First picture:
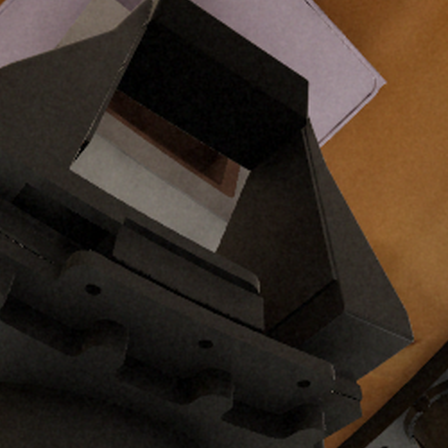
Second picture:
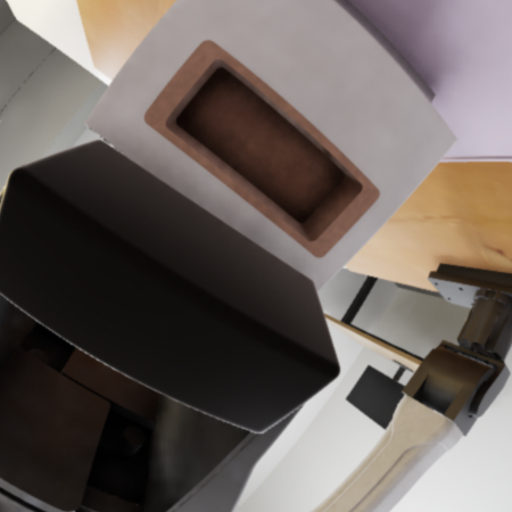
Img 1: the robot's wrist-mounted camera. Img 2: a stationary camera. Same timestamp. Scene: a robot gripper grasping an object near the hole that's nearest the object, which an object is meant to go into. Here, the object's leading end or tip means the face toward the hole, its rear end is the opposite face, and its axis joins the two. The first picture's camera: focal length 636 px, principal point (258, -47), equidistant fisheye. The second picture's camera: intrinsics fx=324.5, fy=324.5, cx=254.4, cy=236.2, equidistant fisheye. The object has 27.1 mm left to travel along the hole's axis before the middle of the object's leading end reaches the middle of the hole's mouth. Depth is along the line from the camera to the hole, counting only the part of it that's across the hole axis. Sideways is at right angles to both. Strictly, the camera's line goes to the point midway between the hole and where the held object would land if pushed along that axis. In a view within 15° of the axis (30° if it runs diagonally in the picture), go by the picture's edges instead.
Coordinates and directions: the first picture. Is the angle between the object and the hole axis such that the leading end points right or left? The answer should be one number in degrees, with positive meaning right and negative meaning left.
0.5

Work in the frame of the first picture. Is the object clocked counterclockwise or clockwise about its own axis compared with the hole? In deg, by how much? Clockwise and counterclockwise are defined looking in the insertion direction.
counterclockwise, 4.2 degrees

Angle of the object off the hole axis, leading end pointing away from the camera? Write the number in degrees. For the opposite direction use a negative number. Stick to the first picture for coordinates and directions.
3.2

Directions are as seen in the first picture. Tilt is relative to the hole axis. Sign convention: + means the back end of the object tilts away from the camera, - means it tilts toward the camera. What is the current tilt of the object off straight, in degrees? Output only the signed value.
-3.2

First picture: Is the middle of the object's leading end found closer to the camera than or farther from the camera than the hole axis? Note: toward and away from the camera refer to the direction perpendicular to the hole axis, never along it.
closer

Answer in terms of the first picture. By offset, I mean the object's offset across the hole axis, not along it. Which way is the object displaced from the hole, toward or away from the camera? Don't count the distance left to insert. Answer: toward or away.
toward

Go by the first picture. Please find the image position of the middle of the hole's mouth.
(165, 123)

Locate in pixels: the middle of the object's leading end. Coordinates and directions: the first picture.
(184, 108)

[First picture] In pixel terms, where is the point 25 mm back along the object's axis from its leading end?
(236, 55)

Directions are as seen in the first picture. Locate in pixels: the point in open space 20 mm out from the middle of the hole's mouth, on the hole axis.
(200, 88)

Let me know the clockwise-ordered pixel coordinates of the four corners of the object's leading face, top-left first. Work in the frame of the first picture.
(120, 40), (257, 128), (251, 174), (101, 82)

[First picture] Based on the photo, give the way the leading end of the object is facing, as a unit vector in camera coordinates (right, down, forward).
[-0.61, 0.68, 0.40]

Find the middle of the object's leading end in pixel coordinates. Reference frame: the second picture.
(183, 250)

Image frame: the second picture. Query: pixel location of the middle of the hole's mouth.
(269, 154)

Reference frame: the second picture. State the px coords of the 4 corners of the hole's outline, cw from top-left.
(217, 56), (365, 187), (312, 243), (162, 124)

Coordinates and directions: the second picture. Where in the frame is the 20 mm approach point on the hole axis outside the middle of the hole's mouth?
(279, 167)

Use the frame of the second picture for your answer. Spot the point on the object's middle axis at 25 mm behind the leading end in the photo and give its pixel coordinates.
(149, 335)

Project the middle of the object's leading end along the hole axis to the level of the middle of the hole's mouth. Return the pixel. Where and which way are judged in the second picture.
(197, 208)

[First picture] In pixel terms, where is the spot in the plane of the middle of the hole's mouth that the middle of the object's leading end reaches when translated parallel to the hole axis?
(134, 157)
